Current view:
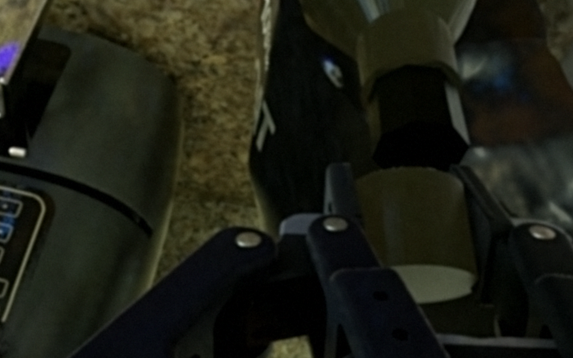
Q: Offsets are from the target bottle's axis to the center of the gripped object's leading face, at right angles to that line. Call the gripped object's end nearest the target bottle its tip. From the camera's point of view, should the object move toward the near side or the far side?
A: Toward the near side.

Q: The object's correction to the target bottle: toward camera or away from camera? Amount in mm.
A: Toward camera, 5.2 mm.

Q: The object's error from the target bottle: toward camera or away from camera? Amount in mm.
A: Away from camera, 5.2 mm.

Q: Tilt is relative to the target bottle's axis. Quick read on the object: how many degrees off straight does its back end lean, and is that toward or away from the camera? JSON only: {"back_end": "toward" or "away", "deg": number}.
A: {"back_end": "away", "deg": 9}

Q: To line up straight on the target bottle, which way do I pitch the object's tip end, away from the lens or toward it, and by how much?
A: Away from the lens, 9°

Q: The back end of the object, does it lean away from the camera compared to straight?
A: Yes

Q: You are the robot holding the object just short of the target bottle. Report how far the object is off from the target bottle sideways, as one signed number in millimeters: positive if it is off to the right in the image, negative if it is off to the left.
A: -6.1 mm

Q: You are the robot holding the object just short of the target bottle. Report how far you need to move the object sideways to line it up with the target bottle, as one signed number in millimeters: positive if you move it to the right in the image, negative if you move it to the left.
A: +6.1 mm

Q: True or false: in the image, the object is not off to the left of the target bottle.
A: False
